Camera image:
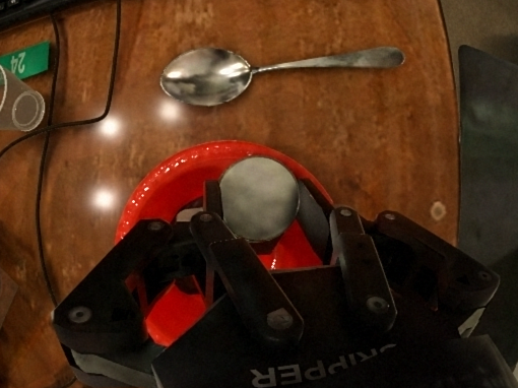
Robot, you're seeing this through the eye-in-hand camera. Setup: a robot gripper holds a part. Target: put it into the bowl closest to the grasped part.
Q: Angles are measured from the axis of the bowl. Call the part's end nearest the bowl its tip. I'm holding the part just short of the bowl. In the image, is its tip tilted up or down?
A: Down

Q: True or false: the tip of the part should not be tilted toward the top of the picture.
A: False

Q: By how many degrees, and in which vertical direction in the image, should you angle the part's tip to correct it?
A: 8° up

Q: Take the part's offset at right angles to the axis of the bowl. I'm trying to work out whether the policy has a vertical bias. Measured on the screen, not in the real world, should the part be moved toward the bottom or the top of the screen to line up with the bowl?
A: Bottom

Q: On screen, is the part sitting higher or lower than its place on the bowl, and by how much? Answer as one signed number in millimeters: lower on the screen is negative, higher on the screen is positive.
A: +39.7 mm

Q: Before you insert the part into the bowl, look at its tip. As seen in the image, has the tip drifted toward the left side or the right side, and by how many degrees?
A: The left side, 8 degrees

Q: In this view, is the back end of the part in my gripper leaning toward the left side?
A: No

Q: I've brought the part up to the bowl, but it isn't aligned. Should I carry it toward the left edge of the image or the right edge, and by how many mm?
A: The left edge, 13.9 mm

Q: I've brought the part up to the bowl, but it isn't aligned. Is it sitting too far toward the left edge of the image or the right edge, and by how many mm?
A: The right edge, 13.9 mm

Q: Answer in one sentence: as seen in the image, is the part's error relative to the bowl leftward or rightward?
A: Its error is rightward.
